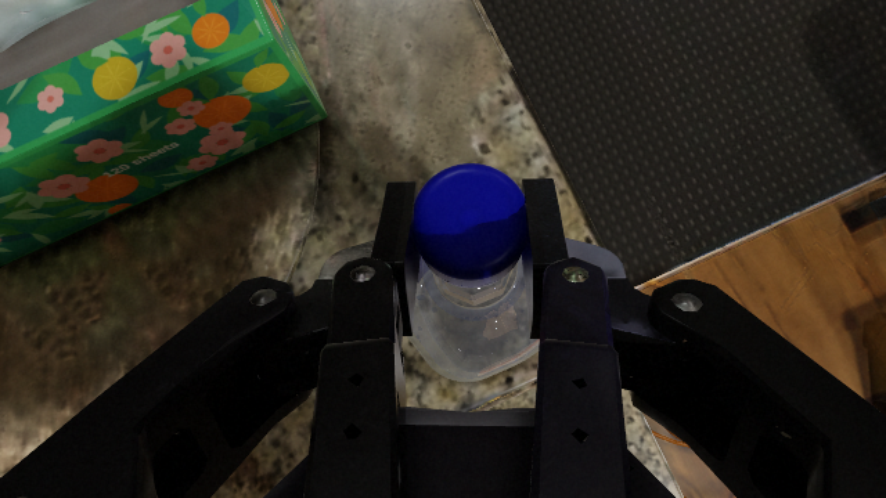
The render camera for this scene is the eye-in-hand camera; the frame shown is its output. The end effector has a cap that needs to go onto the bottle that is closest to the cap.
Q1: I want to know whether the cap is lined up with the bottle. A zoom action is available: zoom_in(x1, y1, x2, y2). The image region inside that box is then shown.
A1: zoom_in(350, 160, 560, 370)
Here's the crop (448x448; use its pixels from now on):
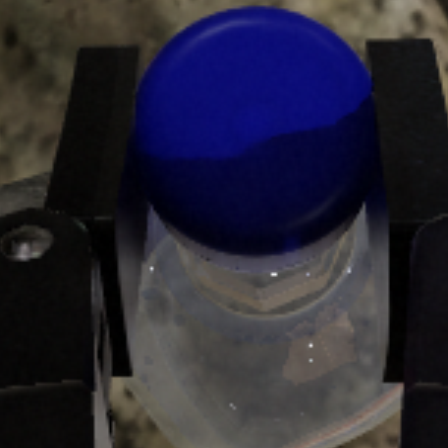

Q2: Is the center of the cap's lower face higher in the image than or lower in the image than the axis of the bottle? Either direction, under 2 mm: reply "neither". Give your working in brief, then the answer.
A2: Leading end at (257, 159), bottle at (261, 207)
Gap along the axis ≈ 2.8 mm
Pushed straight on, it lands at (258, 164)
Its miss has a component of 43.3 px toward the top of the picture
Scale that way ≈ 7.62 px/mm
Offset = 43.3 / 7.62 = 5.7 mm
Answer: higher

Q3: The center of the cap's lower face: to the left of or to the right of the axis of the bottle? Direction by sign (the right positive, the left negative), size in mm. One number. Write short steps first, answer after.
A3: Leading end at (257, 159), bottle at (261, 207)
Gap along the axis ≈ 2.8 mm
Pushed straight on, it lands at (258, 164)
Its miss has a component of 2.8 px to the left
Scale that way ≈ 7.7 px/mm
Offset = 2.8 / 7.7 = 0.4 mm
Answer: -0.4

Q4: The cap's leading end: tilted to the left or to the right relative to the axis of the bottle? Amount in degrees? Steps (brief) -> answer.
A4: Leading end at (257, 159)
20 mm back along its center line: (254, 123)
If it were straight, that would be at (250, 123)
The difference has a component of 4.3 px to the right
At about 8.93 px/mm, that's 4.3 / 8.93 = 0.5 mm
Its upper end leans asin(0.5 / 20) = 1° that way, so its leading end points to the left
Answer: 1 degree left

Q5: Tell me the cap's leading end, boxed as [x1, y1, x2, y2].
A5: [144, 49, 372, 273]

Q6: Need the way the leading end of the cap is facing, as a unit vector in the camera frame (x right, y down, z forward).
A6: [0.06, 0.18, 0.98]
